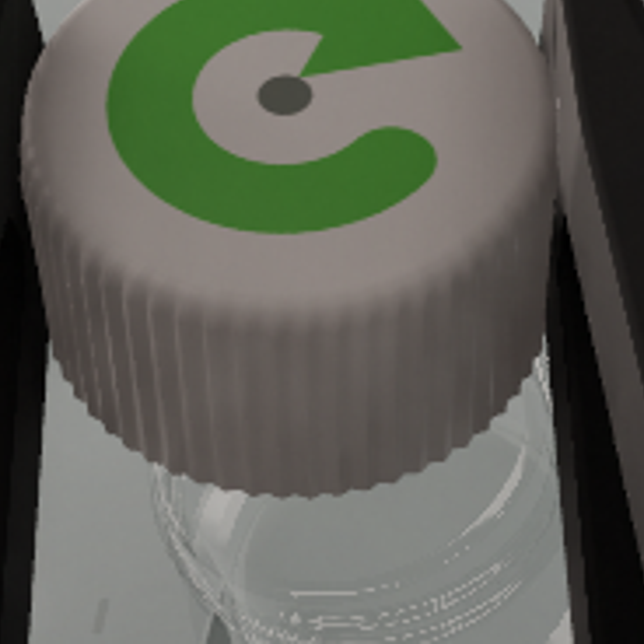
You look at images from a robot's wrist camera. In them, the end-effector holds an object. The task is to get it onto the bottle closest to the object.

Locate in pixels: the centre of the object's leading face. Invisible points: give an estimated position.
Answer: (294, 281)

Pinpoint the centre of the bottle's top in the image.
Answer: (341, 417)

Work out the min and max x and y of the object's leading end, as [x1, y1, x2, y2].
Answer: [44, 98, 550, 499]

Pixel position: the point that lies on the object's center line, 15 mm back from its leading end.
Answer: (286, 118)

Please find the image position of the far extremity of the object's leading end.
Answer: (222, 107)

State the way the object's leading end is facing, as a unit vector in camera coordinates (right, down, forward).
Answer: [0.08, 0.69, 0.72]

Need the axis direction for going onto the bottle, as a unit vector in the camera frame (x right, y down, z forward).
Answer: [0.31, 0.68, 0.67]

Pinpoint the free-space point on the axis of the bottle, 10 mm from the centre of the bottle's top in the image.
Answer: (302, 328)

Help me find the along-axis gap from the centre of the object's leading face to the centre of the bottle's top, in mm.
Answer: 14 mm

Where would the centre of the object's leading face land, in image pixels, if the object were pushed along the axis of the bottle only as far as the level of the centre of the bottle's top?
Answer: (350, 411)

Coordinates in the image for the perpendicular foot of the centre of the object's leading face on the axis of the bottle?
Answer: (285, 288)

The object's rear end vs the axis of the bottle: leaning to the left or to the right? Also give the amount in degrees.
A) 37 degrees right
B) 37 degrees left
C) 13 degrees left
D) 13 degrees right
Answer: D

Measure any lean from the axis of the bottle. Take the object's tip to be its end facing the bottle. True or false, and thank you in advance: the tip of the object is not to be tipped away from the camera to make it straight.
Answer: True

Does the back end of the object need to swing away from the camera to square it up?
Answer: Yes

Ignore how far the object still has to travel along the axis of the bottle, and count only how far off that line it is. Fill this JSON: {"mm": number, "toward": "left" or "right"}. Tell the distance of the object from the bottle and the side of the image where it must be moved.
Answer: {"mm": 1, "toward": "left"}

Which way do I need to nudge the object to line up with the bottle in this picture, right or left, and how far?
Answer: Left, 1 mm
